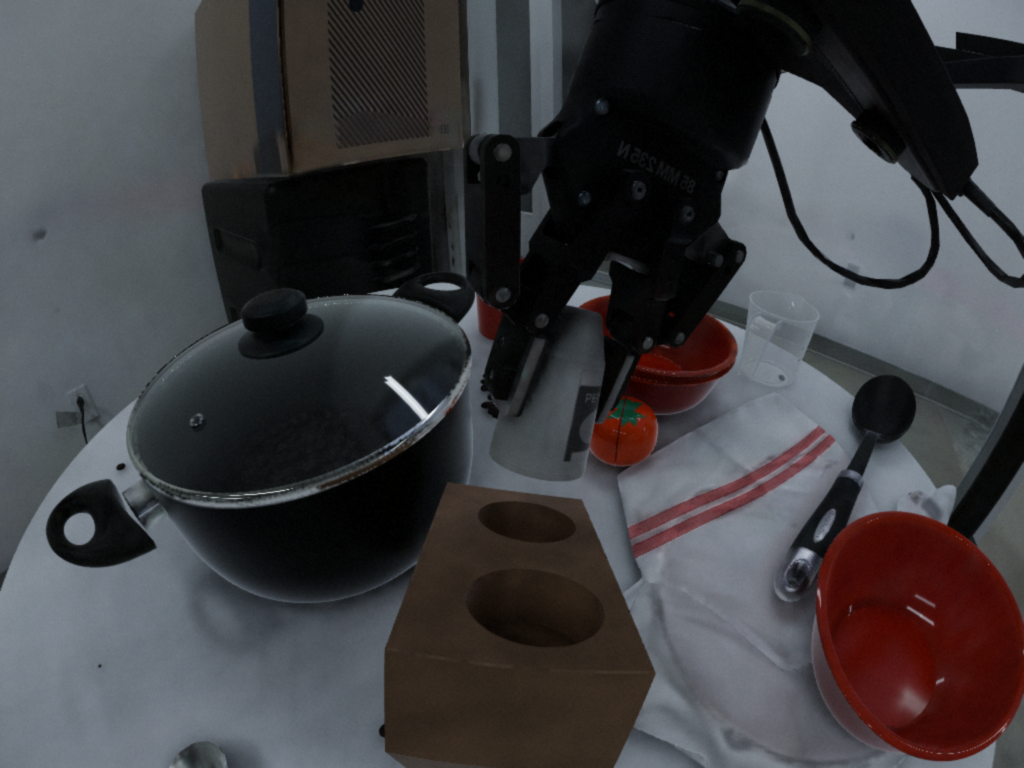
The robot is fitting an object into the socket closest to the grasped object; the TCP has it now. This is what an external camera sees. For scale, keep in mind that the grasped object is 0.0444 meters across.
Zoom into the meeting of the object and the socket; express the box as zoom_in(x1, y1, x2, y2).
zoom_in(340, 260, 720, 640)
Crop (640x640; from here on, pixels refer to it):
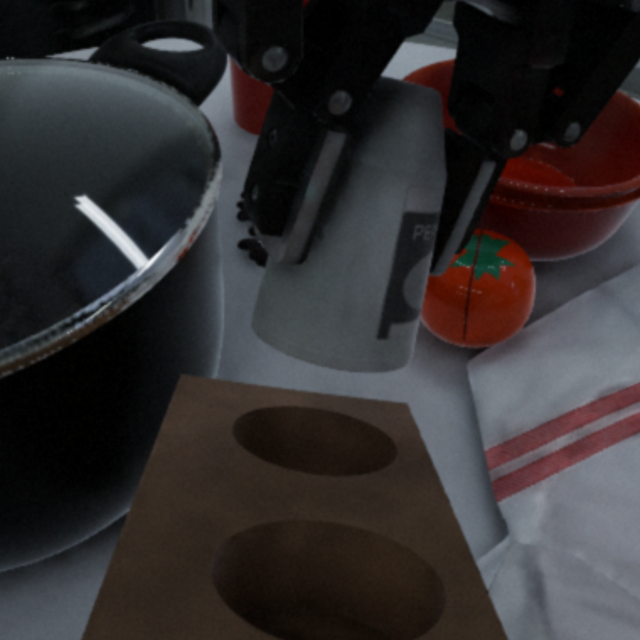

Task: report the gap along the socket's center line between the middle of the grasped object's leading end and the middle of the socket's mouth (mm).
29.4 mm

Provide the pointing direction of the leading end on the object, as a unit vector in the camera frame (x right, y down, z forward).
[-0.20, 0.96, 0.17]

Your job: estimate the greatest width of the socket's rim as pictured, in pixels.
167 px

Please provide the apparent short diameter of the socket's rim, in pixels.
65 px

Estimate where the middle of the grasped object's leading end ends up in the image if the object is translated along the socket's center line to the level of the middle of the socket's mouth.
[314, 437]

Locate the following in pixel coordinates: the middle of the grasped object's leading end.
[331, 339]

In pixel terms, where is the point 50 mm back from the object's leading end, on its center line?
[373, 158]

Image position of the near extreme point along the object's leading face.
[326, 368]

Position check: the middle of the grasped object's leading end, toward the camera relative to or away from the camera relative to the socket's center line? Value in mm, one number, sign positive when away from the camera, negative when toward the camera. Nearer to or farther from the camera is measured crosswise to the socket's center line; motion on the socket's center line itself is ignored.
0.1

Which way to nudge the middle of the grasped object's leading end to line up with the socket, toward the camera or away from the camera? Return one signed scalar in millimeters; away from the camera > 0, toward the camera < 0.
-0.1

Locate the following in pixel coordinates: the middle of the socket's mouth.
[315, 438]

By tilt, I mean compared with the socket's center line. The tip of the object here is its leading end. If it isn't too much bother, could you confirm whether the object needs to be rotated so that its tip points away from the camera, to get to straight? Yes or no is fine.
No

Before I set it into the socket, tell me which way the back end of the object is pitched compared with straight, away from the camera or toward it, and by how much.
Toward the camera by 3°

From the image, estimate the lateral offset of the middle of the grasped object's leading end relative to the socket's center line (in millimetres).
0.1 mm
